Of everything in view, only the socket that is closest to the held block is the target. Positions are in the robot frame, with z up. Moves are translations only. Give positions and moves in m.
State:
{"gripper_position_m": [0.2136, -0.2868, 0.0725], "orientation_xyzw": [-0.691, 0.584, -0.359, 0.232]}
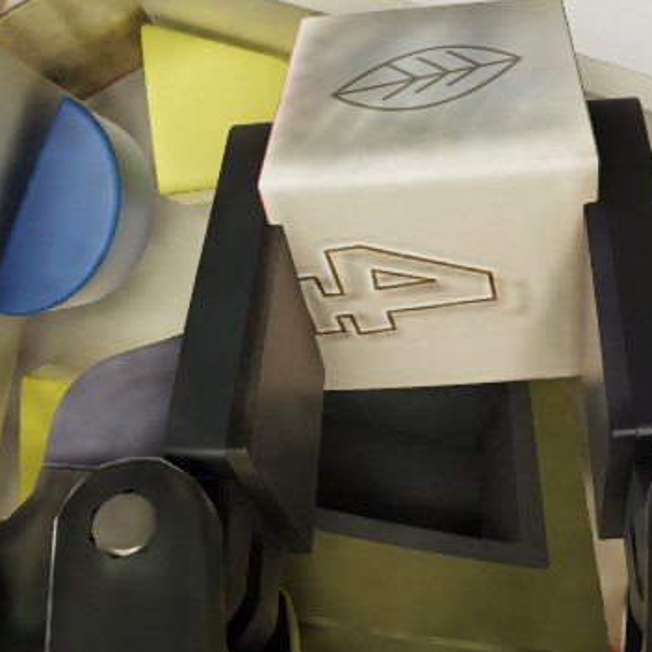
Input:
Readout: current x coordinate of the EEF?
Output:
0.2136 m
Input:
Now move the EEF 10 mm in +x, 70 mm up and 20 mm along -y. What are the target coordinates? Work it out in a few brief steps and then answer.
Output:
Now at [0.2136, -0.2868, 0.0725]
Move by [0.0100, -0.0200, 0.0700]
x: 0.2136 + 0.0100 = 0.2236
y: -0.2868 - 0.0200 = -0.3068
z: 0.0725 + 0.0700 = 0.1425
=> [0.2236, -0.3068, 0.1425]
